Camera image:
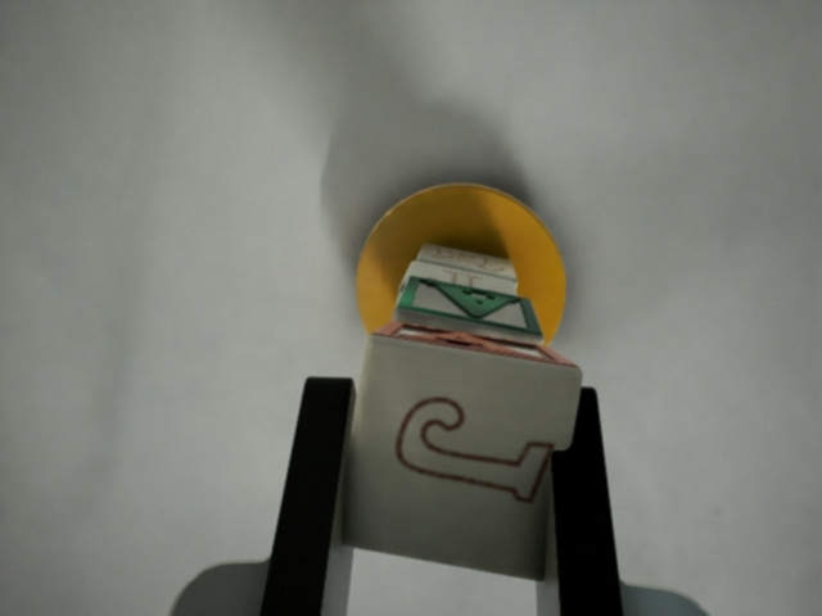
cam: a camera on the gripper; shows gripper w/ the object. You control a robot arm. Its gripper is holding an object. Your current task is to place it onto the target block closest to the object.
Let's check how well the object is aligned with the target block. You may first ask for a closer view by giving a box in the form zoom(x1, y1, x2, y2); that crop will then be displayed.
zoom(230, 256, 590, 616)
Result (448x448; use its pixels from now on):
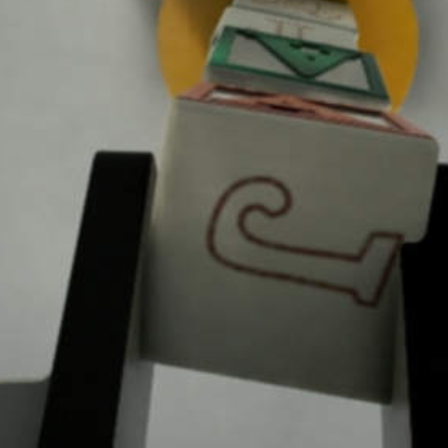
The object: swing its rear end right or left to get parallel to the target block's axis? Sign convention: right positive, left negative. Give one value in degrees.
-1
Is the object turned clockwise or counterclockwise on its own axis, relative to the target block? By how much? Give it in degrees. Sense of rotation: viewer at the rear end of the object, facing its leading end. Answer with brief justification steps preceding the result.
Across its leading end, its midline runs from [180, 180] to [383, 214]
Matched to the target block, that would run from [181, 176] to [382, 218]
So it's rolled about 2° counterclockwise
So: Counterclockwise, 2°
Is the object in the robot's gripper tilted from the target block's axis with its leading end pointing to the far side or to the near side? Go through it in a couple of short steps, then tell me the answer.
Leading end at [281, 197]
30 mm back along its center line: [282, 252]
If it were straight, that would be at [274, 310]
The difference has a component of 54.8 px to the near side
At about 8.05 px/mm, that's 54.8 / 8.05 = 6.8 mm
Its rear end leans asin(6.8 / 30) = 13° that way, so its leading end points to the far side
So: Far side
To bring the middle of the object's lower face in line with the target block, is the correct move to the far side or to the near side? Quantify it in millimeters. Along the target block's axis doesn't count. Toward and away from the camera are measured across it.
Far side, 0.2 mm
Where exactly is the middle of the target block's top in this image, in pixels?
[279, 170]
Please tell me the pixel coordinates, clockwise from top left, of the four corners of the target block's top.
[203, 62], [395, 100], [352, 273], [172, 236]
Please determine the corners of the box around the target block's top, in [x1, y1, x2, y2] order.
[172, 62, 395, 273]
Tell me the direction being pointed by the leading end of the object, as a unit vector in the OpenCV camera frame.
[0.06, -0.04, 1.00]
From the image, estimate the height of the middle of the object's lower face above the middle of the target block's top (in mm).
10.5 mm
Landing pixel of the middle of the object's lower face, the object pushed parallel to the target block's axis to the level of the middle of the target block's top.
[282, 169]
